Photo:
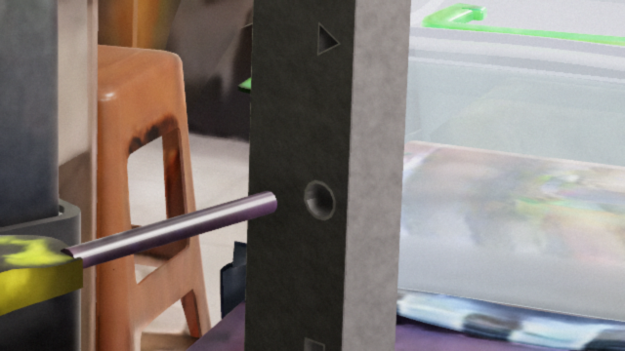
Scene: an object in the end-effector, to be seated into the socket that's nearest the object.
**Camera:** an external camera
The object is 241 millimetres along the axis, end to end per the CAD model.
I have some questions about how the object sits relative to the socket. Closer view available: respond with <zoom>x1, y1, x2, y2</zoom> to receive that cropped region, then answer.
<zoom>220, 140, 380, 300</zoom>
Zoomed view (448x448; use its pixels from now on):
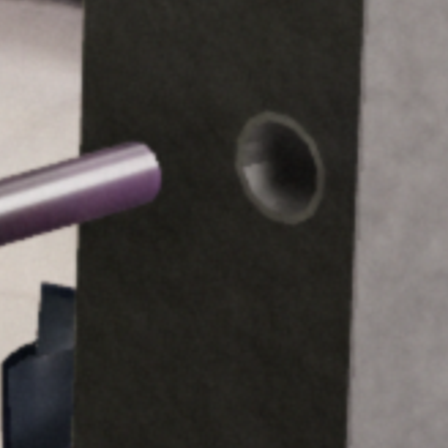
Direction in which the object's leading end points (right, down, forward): [0.65, -0.20, 0.73]
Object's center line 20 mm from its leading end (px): (27, 208)
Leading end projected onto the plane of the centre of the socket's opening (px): (236, 143)
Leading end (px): (137, 172)
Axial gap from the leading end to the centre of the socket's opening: 18.2 mm
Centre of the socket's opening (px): (279, 168)
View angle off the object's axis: 45°
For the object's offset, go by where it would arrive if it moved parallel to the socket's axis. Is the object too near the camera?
No
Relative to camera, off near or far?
Far
